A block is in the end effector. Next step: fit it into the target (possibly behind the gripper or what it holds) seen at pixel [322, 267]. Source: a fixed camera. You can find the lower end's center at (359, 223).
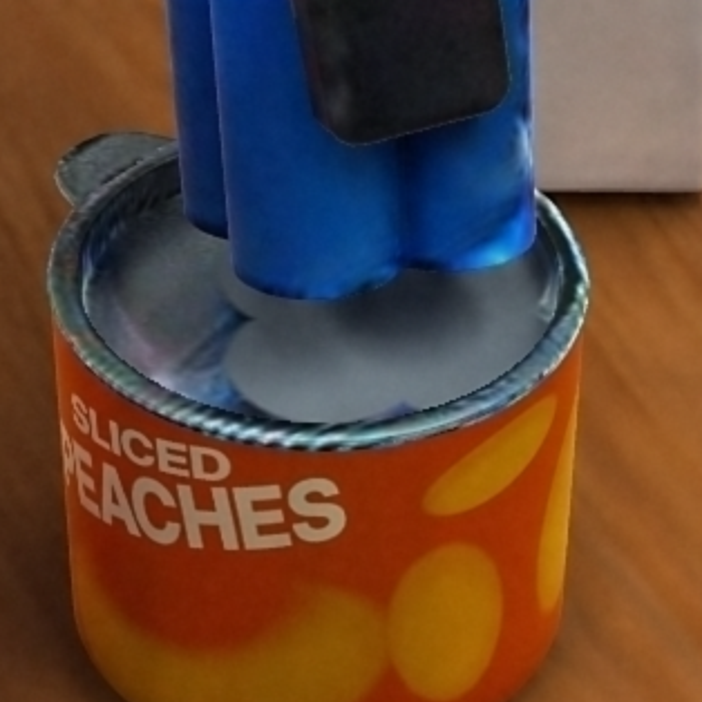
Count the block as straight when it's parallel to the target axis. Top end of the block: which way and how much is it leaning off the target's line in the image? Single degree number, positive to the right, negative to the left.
-4°
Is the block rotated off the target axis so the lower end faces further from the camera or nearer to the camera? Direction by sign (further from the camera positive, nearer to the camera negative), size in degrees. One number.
-11
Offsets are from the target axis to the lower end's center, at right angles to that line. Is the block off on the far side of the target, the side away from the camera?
Yes
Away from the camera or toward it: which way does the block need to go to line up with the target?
toward
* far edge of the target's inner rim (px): (325, 131)
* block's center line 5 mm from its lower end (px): (357, 185)
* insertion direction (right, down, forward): [-0.12, 0.75, 0.65]
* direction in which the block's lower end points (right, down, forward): [-0.03, 0.86, 0.51]
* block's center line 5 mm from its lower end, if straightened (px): (359, 189)
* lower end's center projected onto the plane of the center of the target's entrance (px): (358, 260)
